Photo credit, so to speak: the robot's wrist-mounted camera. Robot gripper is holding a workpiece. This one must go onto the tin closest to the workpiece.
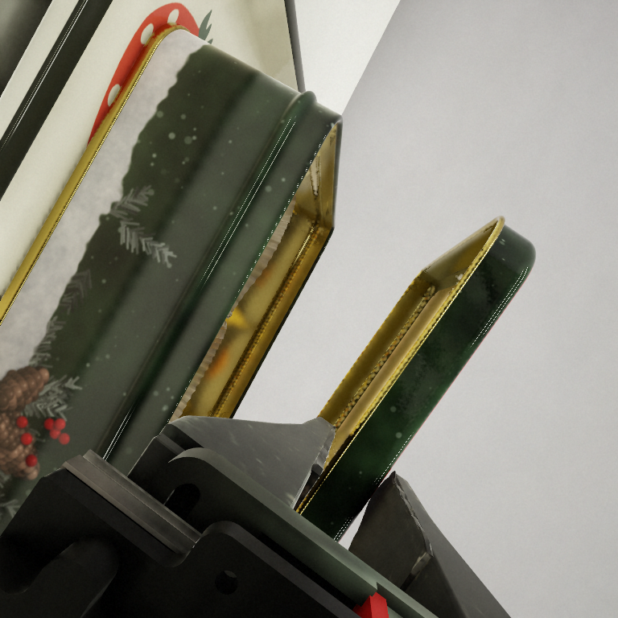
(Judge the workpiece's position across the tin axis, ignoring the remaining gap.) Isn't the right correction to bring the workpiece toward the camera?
Yes
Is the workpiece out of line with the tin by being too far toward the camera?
No
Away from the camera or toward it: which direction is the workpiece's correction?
Toward the camera.
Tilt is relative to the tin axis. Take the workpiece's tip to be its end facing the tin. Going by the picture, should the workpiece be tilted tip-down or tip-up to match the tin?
tip-down
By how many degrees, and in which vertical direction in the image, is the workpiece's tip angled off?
7° up
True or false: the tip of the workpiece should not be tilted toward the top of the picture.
True
